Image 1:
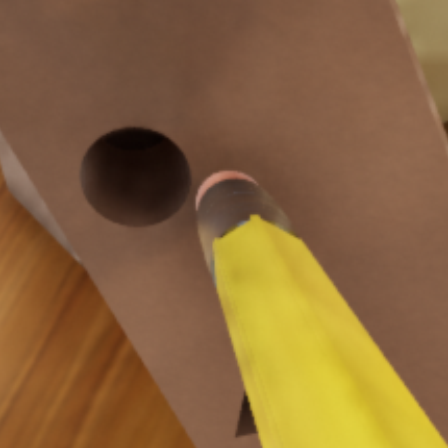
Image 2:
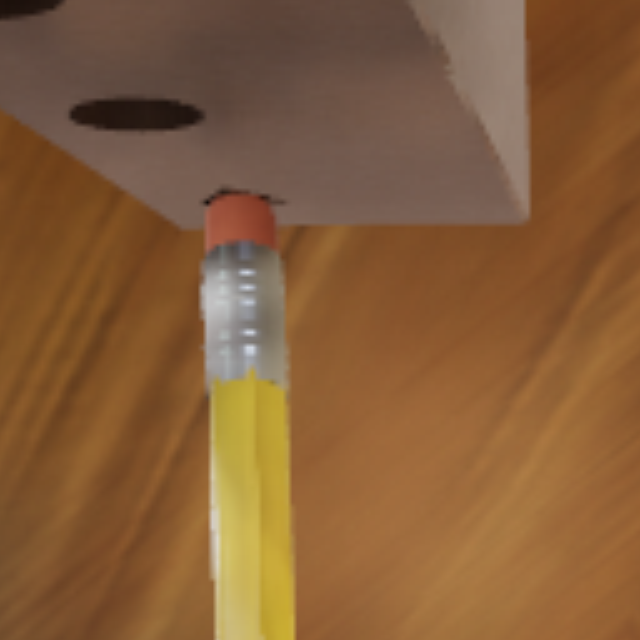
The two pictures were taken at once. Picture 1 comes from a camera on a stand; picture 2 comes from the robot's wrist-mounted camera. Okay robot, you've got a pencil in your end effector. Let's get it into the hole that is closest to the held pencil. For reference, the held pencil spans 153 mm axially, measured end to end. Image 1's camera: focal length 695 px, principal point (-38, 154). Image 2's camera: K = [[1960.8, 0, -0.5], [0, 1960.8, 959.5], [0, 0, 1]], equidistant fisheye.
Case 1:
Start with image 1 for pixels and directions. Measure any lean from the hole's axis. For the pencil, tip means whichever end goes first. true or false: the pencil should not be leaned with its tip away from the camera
true
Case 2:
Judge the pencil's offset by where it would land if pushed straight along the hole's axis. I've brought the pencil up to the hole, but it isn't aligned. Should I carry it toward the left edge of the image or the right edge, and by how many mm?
The left edge, 9.5 mm
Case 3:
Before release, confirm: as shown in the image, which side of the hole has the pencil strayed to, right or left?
Right
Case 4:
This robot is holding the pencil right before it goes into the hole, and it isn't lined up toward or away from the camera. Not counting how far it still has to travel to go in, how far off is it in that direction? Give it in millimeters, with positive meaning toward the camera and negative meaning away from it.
+0.9 mm
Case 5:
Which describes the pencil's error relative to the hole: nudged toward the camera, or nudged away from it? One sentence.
It's nudged toward the camera.
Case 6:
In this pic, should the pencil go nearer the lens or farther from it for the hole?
Farther
